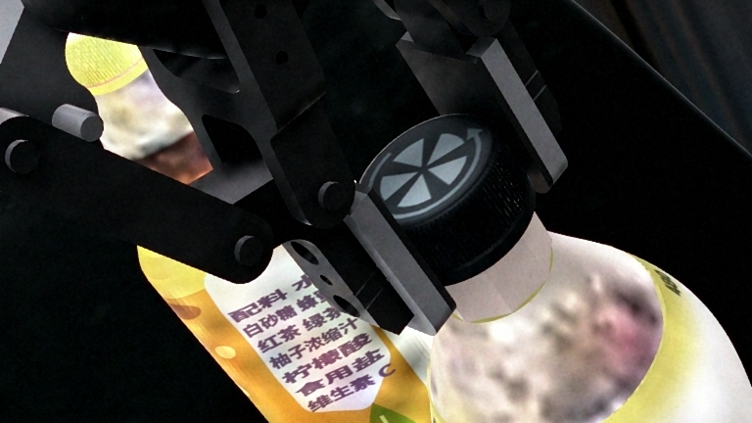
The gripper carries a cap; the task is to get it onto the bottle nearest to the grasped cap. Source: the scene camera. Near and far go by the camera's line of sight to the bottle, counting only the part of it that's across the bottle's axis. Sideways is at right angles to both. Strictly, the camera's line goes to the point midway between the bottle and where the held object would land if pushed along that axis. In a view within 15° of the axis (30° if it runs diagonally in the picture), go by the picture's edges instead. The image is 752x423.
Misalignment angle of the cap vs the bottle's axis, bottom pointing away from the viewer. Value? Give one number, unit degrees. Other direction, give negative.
-4

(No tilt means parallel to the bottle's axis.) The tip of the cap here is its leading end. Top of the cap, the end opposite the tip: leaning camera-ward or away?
Away

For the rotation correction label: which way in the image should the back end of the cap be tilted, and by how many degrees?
Right, 2°

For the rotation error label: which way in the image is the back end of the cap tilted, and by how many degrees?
Left, 2°
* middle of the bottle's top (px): (468, 231)
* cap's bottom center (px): (463, 225)
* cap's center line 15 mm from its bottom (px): (426, 173)
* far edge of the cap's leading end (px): (437, 186)
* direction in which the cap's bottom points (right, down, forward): [0.49, 0.66, 0.56]
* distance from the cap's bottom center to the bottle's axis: 0.1 mm
